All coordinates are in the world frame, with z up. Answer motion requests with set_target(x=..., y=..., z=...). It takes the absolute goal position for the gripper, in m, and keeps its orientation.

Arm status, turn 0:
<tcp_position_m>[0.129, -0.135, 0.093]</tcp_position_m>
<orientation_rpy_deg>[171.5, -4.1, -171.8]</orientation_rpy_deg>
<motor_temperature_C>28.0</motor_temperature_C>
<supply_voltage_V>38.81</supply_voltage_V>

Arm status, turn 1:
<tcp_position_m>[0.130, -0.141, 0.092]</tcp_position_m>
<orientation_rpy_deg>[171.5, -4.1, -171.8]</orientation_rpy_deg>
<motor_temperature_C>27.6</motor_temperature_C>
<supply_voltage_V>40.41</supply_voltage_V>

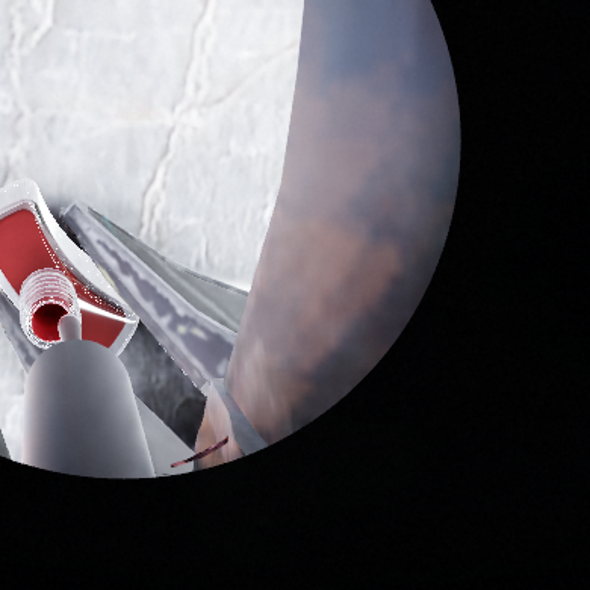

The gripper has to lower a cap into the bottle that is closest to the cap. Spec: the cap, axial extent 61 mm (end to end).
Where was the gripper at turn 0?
[0.129, -0.135, 0.093]
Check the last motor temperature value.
27.6 C
